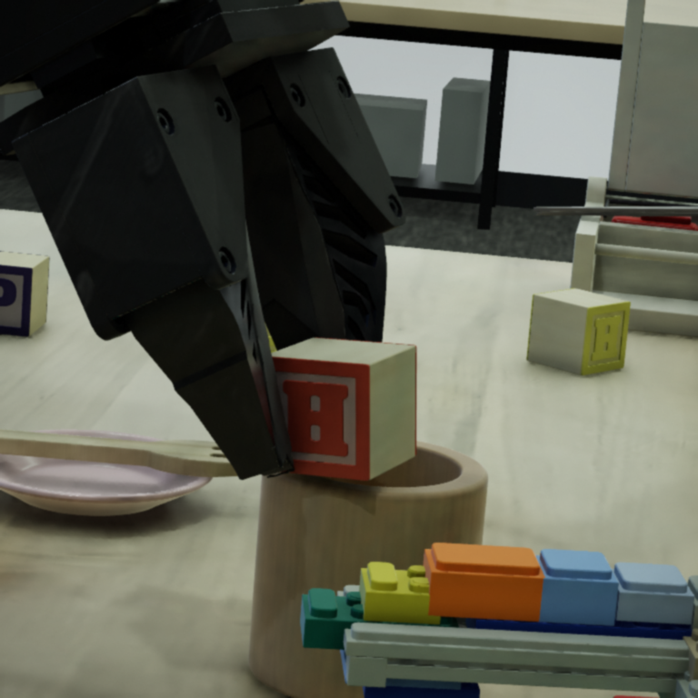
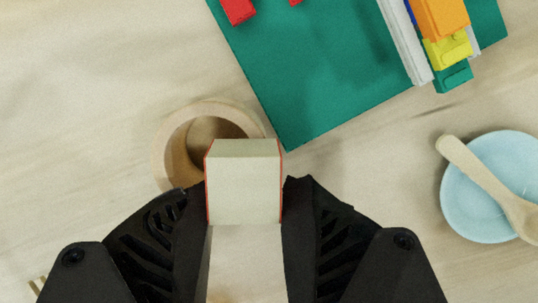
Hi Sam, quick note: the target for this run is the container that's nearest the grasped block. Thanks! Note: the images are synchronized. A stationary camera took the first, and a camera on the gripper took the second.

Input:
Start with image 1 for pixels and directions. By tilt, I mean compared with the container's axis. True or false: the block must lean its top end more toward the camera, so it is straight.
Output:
True
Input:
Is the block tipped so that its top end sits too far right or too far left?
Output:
left
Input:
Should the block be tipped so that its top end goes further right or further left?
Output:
right
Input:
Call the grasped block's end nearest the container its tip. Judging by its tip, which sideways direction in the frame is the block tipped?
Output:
Right
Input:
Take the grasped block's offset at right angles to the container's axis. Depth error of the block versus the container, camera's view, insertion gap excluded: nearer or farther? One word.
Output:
nearer
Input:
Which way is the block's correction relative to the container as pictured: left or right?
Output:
Right
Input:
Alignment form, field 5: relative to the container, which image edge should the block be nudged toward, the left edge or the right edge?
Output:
Right edge
